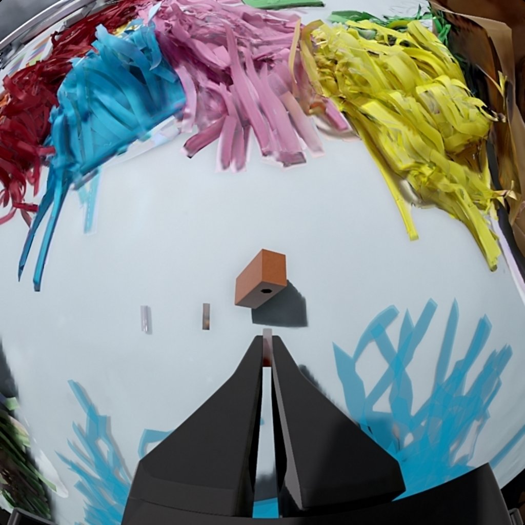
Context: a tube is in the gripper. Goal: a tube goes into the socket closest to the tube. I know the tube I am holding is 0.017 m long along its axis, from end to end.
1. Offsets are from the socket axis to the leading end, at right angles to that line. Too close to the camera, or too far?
Too far.
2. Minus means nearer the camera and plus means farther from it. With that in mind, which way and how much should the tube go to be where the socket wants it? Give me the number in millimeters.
-2.3 mm
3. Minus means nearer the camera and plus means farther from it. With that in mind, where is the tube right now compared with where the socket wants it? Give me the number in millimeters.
+2.3 mm
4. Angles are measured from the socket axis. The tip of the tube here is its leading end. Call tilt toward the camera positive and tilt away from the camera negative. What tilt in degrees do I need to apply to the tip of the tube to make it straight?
-6.1°
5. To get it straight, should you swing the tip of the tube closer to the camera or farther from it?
farther
